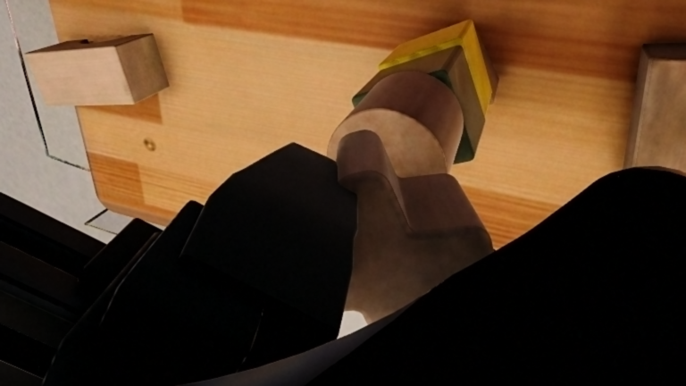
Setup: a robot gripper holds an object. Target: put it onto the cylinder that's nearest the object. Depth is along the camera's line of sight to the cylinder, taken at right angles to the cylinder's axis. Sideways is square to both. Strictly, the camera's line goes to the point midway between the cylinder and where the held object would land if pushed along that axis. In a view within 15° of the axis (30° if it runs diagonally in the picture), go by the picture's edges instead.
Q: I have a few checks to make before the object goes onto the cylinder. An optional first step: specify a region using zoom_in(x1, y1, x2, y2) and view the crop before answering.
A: zoom_in(230, 46, 570, 386)
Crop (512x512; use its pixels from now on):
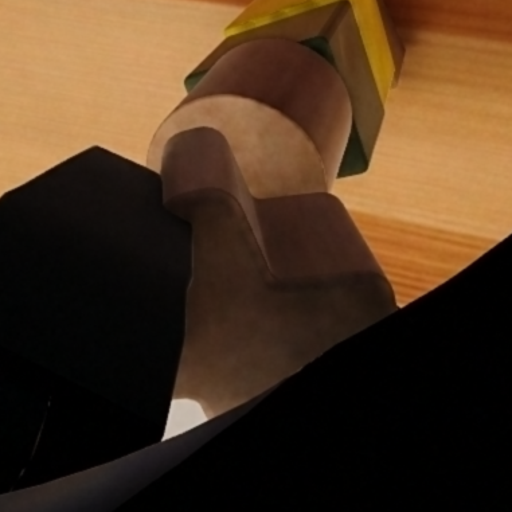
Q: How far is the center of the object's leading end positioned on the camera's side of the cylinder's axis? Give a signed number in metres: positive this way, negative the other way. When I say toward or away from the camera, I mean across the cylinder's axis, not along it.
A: 0.0030
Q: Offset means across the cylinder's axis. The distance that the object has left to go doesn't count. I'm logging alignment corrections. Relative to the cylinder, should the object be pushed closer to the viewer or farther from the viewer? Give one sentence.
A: It should be pushed farther from the viewer.
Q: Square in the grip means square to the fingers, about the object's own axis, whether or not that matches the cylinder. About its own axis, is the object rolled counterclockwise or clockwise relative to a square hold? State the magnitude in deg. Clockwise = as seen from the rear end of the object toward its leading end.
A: counterclockwise, 1°
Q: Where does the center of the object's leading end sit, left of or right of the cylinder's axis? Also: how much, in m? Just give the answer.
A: right, 0.0031 m
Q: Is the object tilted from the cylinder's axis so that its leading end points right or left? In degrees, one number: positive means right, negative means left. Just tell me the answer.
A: -13
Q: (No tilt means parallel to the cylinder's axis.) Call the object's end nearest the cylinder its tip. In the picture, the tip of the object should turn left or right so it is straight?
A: right
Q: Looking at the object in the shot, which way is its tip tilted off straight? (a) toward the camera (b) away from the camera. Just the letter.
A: b
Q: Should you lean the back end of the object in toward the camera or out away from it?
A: away
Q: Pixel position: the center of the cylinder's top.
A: (232, 185)
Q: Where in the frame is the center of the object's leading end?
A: (222, 247)
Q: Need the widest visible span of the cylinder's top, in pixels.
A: 189 px
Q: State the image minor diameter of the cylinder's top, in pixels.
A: 163 px
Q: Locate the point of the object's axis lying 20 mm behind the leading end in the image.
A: (231, 324)
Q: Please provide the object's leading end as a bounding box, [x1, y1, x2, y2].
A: [85, 111, 364, 367]
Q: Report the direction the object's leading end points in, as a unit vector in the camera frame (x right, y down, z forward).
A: [0.02, -0.36, 0.93]
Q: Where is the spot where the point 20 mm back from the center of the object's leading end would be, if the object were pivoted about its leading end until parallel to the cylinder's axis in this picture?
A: (168, 343)
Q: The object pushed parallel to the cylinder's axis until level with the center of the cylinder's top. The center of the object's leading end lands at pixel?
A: (259, 181)
